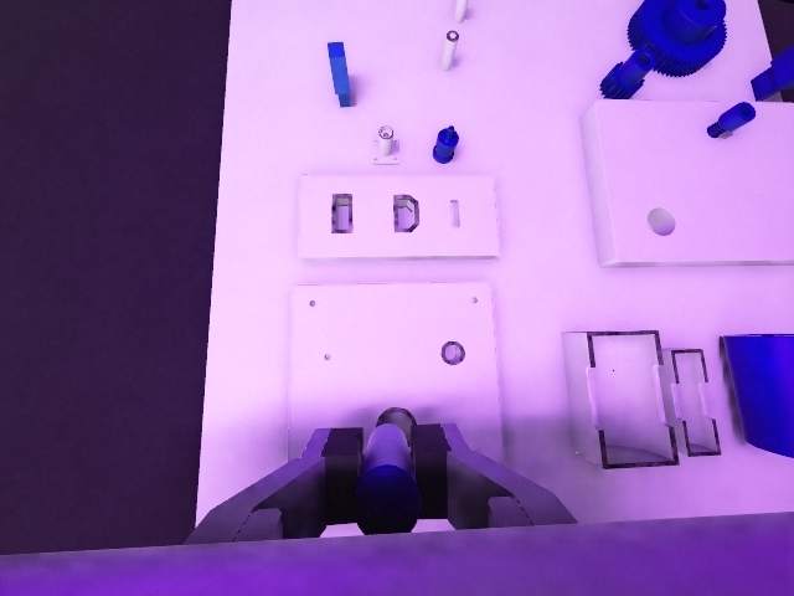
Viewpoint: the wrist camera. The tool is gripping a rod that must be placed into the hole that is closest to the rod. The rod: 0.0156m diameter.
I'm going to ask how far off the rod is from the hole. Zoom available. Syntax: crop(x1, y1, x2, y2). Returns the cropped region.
crop(260, 336, 520, 596)
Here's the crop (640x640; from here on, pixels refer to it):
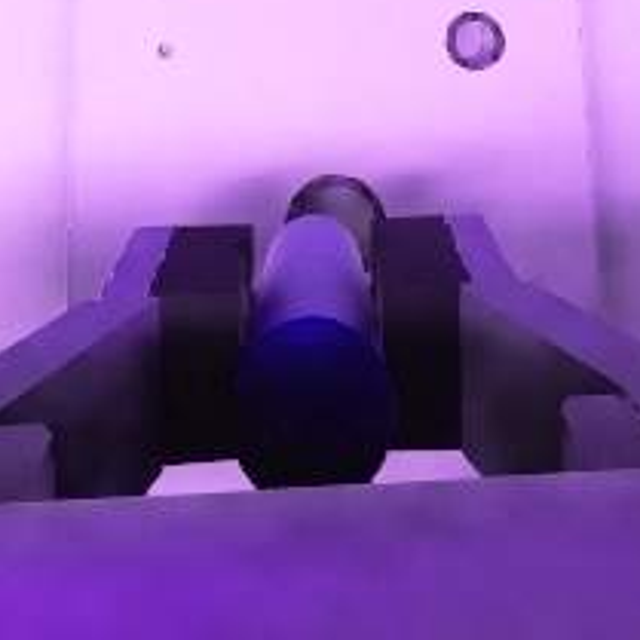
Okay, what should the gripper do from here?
Tilt the rod's tail end 7.4 degrees away from the viewer, pivoting on its leading end. Move the rod 4.7 mm to the right and 4.9 mm away from the viewer. Then slide it straight in.
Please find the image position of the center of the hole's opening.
(336,229)
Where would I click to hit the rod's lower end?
(313,264)
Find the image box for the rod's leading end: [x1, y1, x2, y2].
[267, 214, 360, 317]
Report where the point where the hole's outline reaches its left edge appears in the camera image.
(295,233)
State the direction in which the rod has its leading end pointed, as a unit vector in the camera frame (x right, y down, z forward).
[-0.03, 0.26, 0.97]
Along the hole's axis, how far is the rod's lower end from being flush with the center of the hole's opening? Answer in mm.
28.9 mm
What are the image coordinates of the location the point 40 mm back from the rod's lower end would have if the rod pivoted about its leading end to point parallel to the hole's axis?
(317,426)
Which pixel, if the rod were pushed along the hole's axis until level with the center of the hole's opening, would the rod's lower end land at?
(312,206)
